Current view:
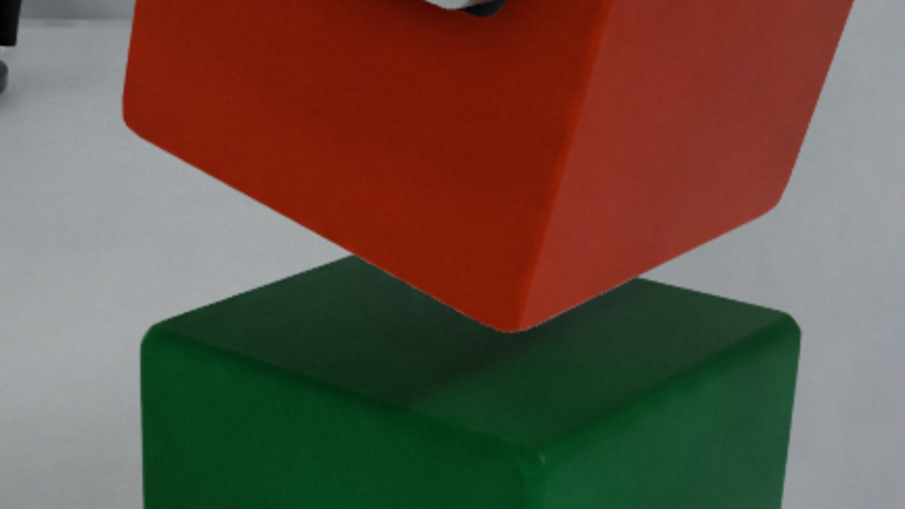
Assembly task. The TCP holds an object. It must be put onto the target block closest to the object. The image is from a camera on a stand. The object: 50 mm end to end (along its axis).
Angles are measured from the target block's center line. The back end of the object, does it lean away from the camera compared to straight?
No

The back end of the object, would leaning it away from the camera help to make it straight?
Yes

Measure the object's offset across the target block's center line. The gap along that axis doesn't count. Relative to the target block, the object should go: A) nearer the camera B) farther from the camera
A

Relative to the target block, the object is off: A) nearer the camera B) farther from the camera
B

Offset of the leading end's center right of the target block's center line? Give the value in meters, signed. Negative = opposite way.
-0.002

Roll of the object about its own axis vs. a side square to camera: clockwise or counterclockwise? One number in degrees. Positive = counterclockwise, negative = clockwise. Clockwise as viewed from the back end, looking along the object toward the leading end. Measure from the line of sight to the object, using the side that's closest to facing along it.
-31

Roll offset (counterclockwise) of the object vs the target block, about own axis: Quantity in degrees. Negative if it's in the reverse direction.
1

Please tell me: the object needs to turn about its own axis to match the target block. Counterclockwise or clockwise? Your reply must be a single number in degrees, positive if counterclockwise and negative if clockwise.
-1

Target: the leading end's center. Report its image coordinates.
(453, 170)

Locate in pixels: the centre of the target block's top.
(471, 318)

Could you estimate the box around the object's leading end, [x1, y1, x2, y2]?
[113, 49, 781, 344]

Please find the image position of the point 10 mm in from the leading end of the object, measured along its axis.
(475, 78)

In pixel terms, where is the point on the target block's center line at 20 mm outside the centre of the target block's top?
(479, 128)

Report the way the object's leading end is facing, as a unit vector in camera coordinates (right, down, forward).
[-0.14, 0.86, 0.49]

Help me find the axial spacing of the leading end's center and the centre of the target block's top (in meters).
0.015 m

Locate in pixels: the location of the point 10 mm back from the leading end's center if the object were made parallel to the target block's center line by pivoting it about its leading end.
(456, 72)

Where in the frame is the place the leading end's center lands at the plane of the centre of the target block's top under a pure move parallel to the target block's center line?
(448, 310)

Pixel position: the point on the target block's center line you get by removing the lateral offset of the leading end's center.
(477, 176)

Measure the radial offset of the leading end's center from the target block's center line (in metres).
0.003 m
